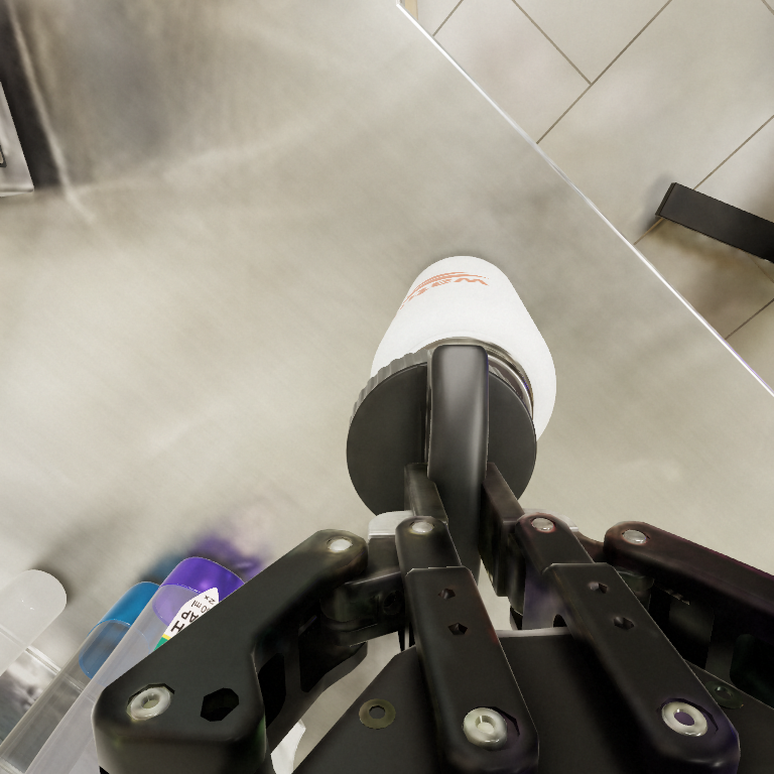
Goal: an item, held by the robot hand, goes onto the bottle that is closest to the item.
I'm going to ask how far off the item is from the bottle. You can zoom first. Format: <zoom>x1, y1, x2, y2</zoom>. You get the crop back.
<zoom>180, 210, 540, 570</zoom>
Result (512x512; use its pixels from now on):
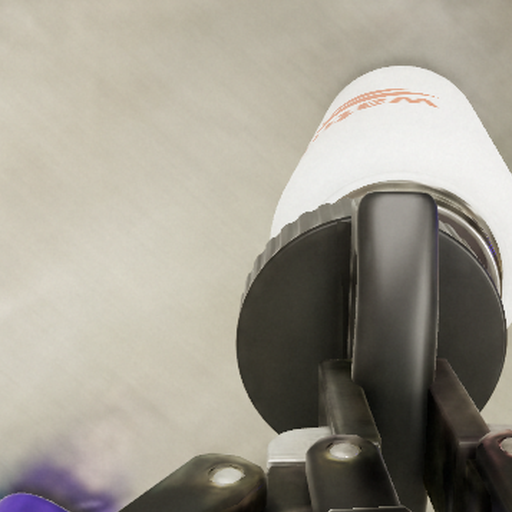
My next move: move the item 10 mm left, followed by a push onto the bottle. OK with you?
No. That move goes the wrong way. Swing the item's tail end 7° left and 3° away from the camera, pivoting on its leading end. Shift the item 10 mm right. Then push it straight on.
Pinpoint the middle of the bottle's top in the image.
(399, 295)
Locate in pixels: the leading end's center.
(364, 318)
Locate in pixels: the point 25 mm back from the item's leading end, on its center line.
(373, 354)
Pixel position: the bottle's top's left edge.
(299, 289)
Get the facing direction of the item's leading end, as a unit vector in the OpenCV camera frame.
[-0.01, -0.27, 0.96]
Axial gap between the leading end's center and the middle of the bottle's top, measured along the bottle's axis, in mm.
22 mm
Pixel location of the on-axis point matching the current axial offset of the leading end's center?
(399, 324)
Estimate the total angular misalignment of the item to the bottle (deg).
8
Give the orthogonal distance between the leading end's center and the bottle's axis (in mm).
10
